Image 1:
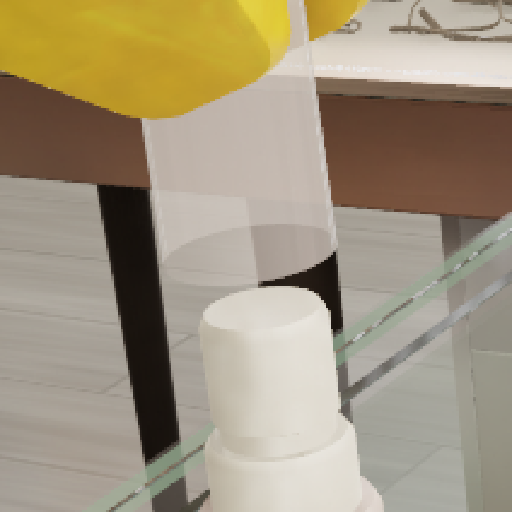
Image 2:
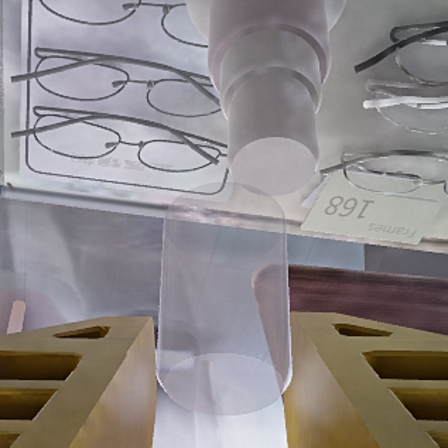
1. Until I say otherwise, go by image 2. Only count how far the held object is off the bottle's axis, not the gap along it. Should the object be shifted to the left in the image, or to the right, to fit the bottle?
It should be shifted to the right.
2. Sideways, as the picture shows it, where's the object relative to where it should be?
Too far left
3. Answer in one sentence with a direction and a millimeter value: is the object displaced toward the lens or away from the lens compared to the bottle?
It is displaced 2.3 mm away from the lens.
